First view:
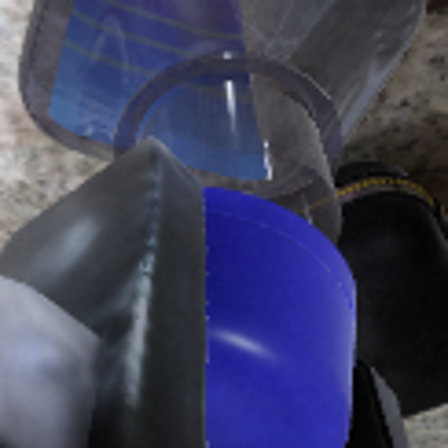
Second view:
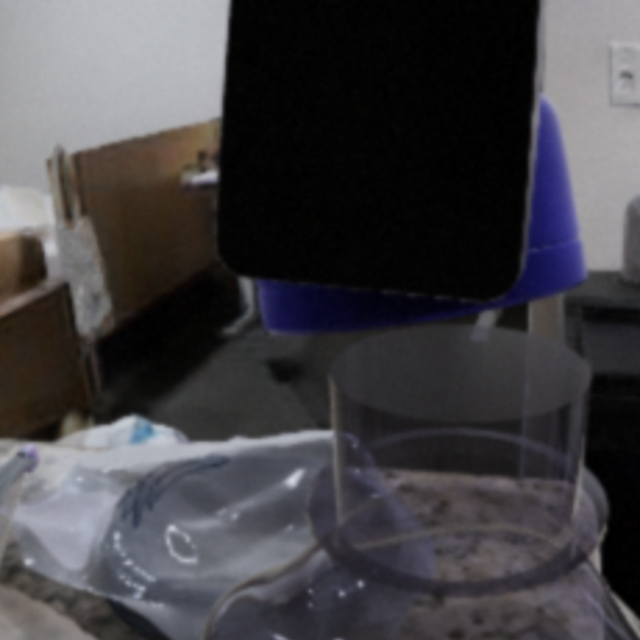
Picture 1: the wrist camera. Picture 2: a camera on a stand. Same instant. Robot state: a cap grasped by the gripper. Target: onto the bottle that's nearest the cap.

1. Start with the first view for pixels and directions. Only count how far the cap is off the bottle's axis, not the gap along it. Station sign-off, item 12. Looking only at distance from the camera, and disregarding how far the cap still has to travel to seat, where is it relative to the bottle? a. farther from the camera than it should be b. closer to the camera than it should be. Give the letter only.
a
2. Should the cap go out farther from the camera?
No
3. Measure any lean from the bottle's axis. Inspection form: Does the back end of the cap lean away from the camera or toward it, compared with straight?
The back end leans 2° toward the camera.
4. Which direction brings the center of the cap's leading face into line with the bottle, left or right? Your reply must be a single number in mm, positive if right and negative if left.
2.6
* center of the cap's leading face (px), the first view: [219, 285]
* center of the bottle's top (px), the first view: [236, 231]
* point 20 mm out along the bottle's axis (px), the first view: [253, 379]
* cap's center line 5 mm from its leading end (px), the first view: [211, 319]
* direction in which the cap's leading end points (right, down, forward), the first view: [0.23, -0.59, 0.77]
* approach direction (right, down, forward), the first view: [-0.01, -0.62, 0.78]
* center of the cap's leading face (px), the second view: [425, 302]
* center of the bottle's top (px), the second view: [460, 366]
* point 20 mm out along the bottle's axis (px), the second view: [459, 156]
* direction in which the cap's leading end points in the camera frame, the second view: [0.19, 0.96, 0.23]
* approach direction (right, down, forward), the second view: [0.07, 0.90, 0.43]
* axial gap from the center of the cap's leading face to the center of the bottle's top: 6.3 mm
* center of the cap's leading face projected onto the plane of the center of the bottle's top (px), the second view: [426, 365]
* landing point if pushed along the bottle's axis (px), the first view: [215, 245]
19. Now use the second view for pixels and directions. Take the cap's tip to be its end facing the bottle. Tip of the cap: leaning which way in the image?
Right
